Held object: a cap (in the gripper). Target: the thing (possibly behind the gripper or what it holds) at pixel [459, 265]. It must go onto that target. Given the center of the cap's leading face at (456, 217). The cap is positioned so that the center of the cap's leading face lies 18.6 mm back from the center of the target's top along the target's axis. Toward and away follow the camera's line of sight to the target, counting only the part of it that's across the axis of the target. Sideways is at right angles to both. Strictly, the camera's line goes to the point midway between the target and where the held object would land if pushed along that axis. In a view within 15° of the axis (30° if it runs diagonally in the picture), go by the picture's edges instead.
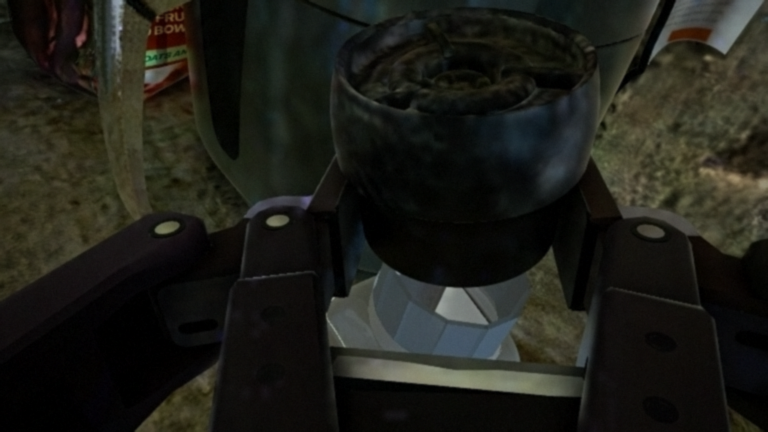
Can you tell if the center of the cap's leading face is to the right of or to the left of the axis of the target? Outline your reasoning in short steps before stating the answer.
Leading end at (456, 217), target at (459, 265)
Gap along the axis ≈ 18.6 mm
Pushed straight on, it lands at (435, 266)
Its miss has a component of 22.2 px to the left
Scale that way ≈ 3.68 px/mm
Offset = 22.2 / 3.68 = 6.0 mm
Answer: Left

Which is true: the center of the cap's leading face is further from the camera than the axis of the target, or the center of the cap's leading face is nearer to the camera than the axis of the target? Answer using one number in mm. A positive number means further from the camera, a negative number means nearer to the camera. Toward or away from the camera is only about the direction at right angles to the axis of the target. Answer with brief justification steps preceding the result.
Leading end at (456, 217), target at (459, 265)
Gap along the axis ≈ 18.6 mm
Pushed straight on, it lands at (435, 266)
Its miss has a component of 10.4 px nearer to the camera
Scale that way ≈ 2.56 px/mm
Offset = 10.4 / 2.56 = 4.1 mm
Answer: -4.1

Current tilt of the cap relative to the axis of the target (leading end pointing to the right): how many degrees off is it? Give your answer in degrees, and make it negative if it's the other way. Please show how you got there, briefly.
Leading end at (456, 217)
30 mm back along its center line: (460, 109)
If it were straight, that would be at (500, 112)
The difference has a component of 37.7 px to the left
At about 4.88 px/mm, that's 37.7 / 4.88 = 7.7 mm
Its top leans asin(7.7 / 30) = 15° that way, so its leading end points to the right
Answer: 15

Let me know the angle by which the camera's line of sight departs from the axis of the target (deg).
46

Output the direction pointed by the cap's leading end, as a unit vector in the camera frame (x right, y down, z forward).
[0.07, 0.74, 0.66]
